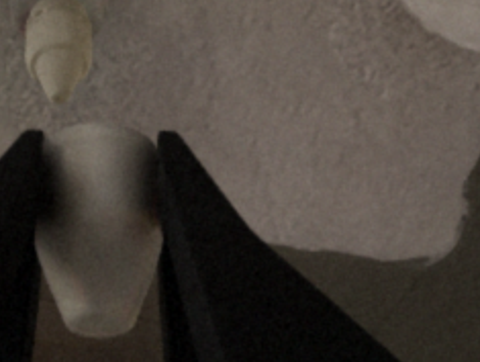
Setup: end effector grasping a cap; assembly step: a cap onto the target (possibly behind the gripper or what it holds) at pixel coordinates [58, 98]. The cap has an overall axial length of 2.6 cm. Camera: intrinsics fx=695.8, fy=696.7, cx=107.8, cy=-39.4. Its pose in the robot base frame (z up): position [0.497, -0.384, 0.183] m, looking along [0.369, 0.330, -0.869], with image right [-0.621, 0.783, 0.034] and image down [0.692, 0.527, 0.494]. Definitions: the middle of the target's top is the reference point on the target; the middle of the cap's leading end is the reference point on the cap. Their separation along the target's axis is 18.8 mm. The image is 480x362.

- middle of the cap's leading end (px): (97, 156)
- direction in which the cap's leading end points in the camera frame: [-0.03, -0.67, 0.74]
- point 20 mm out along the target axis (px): (55, 181)
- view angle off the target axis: 41°
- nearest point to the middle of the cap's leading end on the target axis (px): (55, 175)
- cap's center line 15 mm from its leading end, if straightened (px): (99, 235)

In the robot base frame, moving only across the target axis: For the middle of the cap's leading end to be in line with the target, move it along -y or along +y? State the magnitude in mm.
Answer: -y, 3 mm

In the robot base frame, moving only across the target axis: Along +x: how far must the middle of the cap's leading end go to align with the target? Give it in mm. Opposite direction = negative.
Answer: 7

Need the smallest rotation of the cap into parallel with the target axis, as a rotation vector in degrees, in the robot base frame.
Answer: [8, -10, 0]

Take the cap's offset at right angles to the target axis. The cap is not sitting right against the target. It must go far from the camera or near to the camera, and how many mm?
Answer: Far from the camera, by 4 mm.

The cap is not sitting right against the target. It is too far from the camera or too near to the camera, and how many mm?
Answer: Too near to the camera, by 4 mm.

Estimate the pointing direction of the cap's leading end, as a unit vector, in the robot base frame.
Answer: [-0.18, -0.13, -0.98]

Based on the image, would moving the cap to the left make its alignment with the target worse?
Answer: No

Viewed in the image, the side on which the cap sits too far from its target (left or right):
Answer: Right

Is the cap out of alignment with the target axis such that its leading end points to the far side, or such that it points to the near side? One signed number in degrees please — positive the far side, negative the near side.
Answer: -13

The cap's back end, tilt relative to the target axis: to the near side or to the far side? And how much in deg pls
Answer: far side, 13°
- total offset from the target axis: 8 mm
